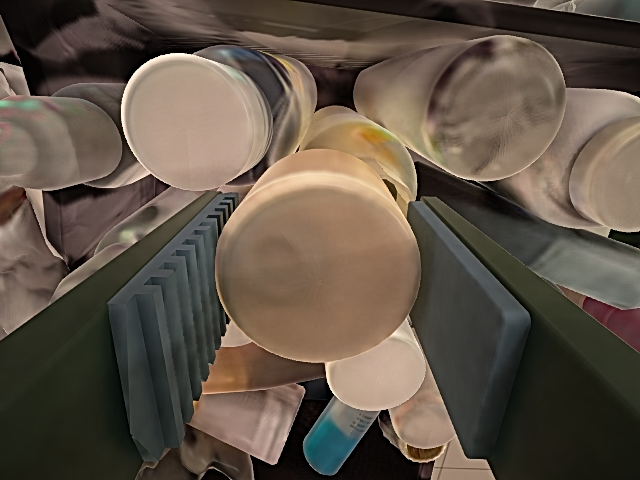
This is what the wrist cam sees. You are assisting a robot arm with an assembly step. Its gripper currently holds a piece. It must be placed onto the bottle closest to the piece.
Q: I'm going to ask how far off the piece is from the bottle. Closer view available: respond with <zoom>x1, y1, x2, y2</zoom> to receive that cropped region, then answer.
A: <zoom>150, 20, 530, 400</zoom>
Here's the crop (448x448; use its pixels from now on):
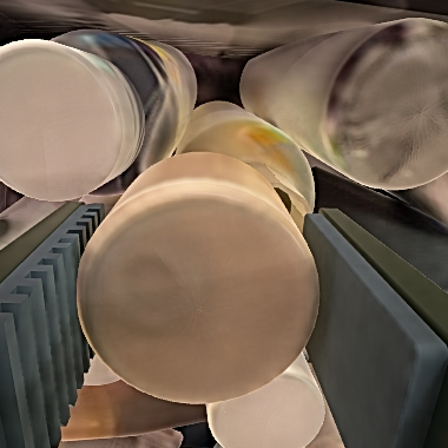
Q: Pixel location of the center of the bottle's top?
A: [257, 240]
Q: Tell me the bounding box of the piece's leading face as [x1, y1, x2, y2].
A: [113, 151, 289, 317]
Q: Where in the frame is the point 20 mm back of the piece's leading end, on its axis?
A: [200, 277]
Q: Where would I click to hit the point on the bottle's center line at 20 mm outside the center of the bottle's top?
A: [269, 270]
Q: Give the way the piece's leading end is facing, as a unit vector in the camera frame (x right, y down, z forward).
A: [0.00, -0.37, 0.93]
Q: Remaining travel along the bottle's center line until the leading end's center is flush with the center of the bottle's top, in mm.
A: 20.9 mm
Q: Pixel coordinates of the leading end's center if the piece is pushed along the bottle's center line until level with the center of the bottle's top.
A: [199, 214]
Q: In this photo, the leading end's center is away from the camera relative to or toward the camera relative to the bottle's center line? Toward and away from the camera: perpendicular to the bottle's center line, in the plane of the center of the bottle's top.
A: toward
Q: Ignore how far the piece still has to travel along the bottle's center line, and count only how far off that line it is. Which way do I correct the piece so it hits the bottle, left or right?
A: right
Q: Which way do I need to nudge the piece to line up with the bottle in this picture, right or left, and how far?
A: Right, 13.7 mm
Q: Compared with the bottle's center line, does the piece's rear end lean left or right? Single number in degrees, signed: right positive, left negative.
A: -1
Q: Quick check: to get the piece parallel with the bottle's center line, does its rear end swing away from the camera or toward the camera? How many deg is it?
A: 1° away
